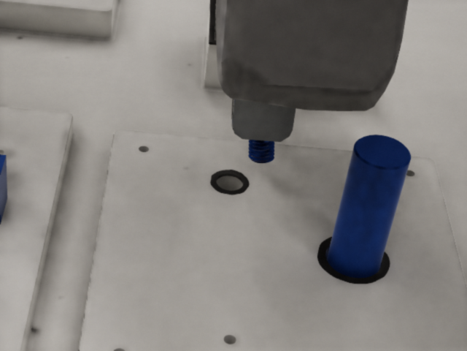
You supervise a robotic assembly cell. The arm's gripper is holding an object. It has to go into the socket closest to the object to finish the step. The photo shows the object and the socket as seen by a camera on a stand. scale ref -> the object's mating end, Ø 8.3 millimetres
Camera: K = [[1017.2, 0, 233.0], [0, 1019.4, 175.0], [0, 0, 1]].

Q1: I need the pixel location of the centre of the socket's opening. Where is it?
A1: (229, 182)
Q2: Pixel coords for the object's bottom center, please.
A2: (261, 157)
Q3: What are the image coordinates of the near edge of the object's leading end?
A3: (260, 163)
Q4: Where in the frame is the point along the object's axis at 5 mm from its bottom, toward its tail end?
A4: (261, 143)
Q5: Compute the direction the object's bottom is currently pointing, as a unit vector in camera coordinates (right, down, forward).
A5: [0.01, 0.87, 0.50]
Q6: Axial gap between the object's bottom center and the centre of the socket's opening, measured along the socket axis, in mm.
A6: 10 mm
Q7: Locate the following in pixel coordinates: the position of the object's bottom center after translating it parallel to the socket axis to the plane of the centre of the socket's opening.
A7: (257, 182)
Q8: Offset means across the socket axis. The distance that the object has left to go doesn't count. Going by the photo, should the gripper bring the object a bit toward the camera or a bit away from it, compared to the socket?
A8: A bit toward the camera, 2 mm.
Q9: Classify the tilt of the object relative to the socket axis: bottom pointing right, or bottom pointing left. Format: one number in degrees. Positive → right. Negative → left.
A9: 8
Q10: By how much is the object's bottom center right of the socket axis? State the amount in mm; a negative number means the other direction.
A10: 9
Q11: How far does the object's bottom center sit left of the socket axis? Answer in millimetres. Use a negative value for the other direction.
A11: -9
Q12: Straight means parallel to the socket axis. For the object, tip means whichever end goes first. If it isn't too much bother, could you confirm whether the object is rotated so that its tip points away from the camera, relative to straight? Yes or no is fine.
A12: No
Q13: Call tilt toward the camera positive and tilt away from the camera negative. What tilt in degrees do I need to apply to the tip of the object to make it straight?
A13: -7°
